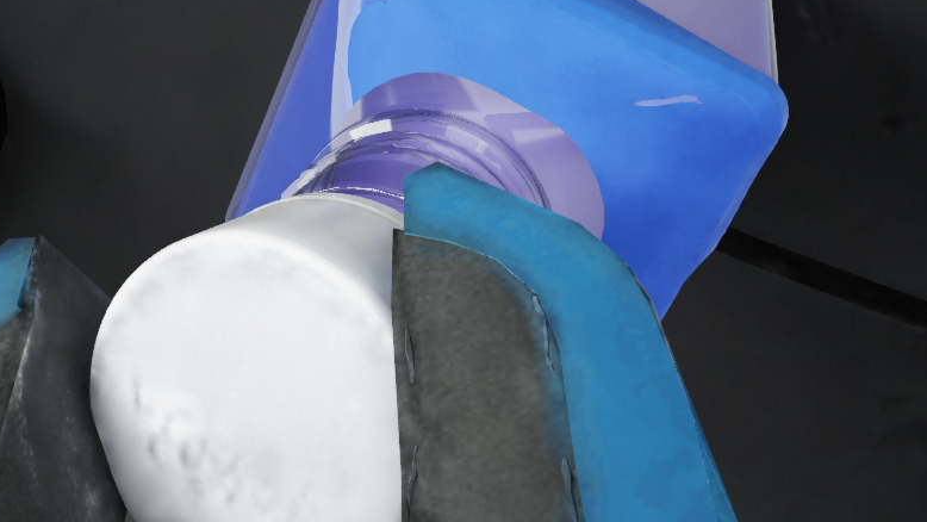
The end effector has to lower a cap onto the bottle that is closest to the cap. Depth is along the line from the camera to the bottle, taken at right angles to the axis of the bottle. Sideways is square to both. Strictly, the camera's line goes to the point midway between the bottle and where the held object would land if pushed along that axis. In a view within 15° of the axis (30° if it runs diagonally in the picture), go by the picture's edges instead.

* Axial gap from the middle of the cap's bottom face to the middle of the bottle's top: 10.0 mm
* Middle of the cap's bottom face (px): (334, 359)

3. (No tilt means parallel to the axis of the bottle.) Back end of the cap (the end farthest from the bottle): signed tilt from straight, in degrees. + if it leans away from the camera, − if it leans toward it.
-8°

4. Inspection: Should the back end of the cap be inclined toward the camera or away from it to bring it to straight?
The back end should be inclined 8° away from the camera.

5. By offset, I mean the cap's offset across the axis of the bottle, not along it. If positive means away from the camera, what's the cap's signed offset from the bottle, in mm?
+2.8 mm

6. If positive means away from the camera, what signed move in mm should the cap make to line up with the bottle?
-2.8 mm
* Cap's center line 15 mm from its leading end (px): (278, 396)
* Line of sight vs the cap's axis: 29 degrees

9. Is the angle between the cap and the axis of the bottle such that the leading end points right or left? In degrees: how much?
Right, 11 degrees
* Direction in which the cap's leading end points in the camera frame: [0.41, -0.12, 0.90]
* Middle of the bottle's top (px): (367, 305)
